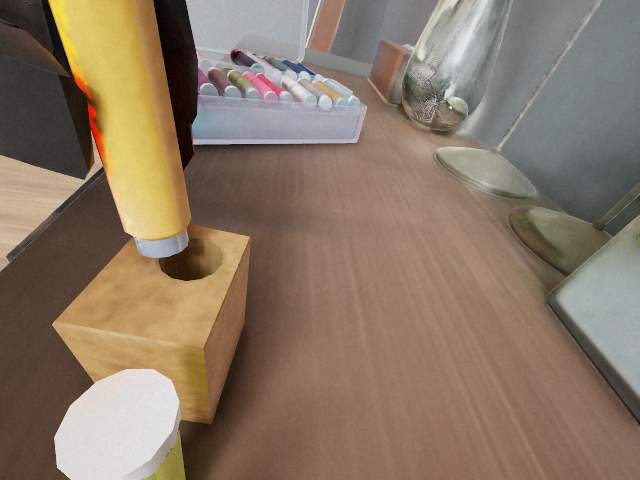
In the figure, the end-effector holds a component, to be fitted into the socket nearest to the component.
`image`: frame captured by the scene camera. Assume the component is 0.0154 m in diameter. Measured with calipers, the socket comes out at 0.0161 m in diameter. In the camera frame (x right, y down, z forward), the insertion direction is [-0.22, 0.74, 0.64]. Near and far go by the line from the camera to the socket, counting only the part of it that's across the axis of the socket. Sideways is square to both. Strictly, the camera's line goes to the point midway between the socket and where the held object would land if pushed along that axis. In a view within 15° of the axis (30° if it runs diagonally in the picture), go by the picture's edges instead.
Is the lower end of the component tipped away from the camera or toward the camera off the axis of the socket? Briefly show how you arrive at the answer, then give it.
Lower end at (164,244)
30 mm back along its center line: (134,126)
If it were straight, that would be at (143,135)
The difference has a component of 11.1 px away from the camera
At about 2.04 px/mm, that's 11.1 / 2.04 = 5.4 mm
Its back end leans asin(5.4 / 30) = 10° that way, so its lower end points toward the camera
So: Toward
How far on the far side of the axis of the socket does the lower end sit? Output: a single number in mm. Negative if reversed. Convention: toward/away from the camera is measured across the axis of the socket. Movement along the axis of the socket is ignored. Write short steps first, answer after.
Lower end at (164,244), socket at (192,258)
Gap along the axis ≈ 1.6 mm
Pushed straight in, it lands at (165,248)
Its miss has a component of 12.7 px away from the camera
Scale that way ≈ 2.57 px/mm
Offset = 12.7 / 2.57 = 4.9 mm
So: +4.9
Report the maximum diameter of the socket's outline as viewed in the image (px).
65
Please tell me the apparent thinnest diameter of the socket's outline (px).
42
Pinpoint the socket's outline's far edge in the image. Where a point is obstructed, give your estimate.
(188,238)
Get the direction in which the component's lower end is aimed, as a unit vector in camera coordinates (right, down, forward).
[-0.09, 0.84, 0.54]
